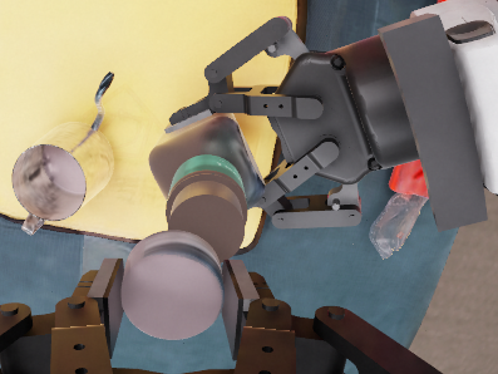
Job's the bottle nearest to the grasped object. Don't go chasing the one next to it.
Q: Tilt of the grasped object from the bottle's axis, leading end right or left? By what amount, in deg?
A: 5° left
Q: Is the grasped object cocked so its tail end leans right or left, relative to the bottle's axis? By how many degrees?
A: 5° right
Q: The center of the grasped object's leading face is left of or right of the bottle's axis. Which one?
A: left
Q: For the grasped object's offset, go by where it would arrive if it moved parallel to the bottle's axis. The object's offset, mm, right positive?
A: -11.2 mm
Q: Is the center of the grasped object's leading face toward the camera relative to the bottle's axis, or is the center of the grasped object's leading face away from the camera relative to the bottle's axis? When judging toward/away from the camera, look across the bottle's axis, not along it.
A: away
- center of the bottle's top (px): (206, 231)
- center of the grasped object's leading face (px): (173, 273)
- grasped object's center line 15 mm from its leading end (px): (172, 293)
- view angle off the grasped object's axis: 29°
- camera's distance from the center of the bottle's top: 16.8 cm
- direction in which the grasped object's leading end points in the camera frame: [0.05, -0.40, 0.91]
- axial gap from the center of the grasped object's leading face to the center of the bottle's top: 0.78 cm
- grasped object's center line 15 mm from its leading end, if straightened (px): (169, 293)
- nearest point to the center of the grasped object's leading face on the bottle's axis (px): (205, 239)
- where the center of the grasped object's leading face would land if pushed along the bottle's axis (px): (174, 264)
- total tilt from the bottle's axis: 5°
